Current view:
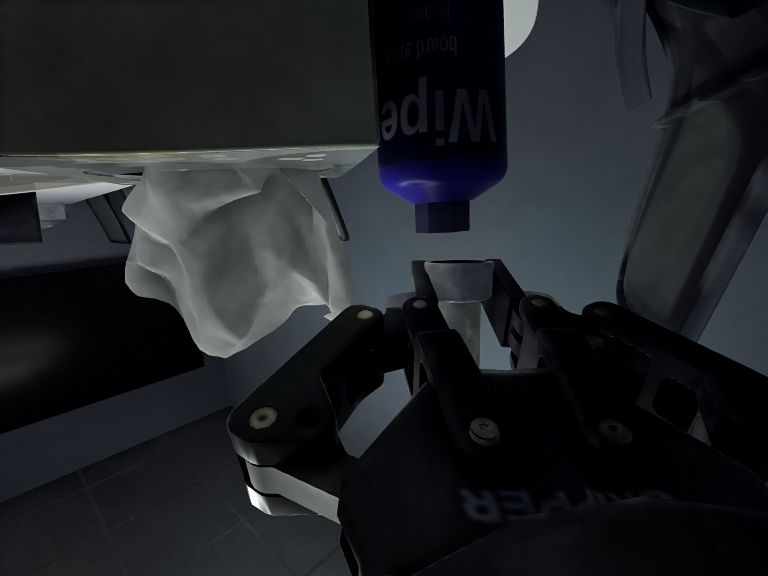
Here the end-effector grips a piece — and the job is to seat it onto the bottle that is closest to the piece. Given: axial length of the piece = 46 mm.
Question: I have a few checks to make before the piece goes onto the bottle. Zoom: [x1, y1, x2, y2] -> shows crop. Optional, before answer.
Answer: [370, 220, 520, 370]
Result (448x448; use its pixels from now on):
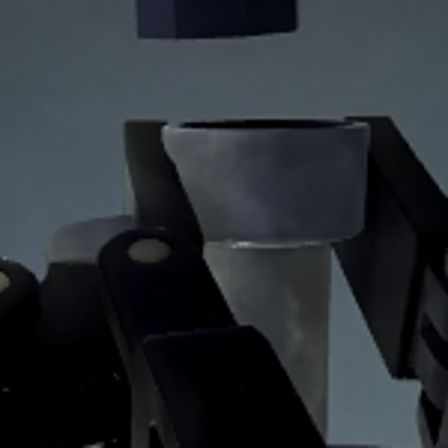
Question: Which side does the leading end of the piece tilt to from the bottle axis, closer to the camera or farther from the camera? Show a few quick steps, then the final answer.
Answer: Leading end at (264, 124)
20 mm back along its center line: (263, 264)
If it were straight, that would be at (266, 261)
The difference has a component of 3.5 px closer to the camera
At about 1.85 px/mm, that's 3.5 / 1.85 = 1.9 mm
Its tail end leans asin(1.9 / 20) = 5° that way, so its leading end points farther from the camera
Final answer: farther
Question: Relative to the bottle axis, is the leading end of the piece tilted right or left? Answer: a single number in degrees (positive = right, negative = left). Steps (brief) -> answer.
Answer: Leading end at (264, 124)
20 mm back along its center line: (263, 264)
If it were straight, that would be at (266, 261)
The difference has a component of 3.3 px left
At about 7.09 px/mm, that's 3.3 / 7.09 = 0.5 mm
Its tail end leans asin(0.5 / 20) = 1° that way, so its leading end points right
Final answer: 1
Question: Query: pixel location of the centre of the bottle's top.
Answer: (219, 32)
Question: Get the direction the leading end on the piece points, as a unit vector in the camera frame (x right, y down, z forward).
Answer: [-0.02, -0.99, -0.12]
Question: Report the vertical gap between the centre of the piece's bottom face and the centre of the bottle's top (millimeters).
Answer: 13.1 mm
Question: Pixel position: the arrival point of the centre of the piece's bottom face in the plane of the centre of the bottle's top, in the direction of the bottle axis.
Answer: (262, 30)
